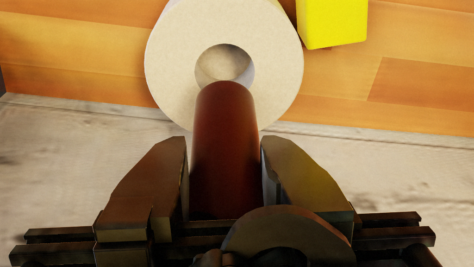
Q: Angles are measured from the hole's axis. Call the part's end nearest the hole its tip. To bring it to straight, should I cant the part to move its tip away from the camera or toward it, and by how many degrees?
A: Tip away from the camera, 8°
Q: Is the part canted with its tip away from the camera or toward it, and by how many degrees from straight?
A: Tip toward the camera, 8°
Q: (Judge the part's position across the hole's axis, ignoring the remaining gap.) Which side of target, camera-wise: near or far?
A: Far.
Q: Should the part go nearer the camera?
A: Yes
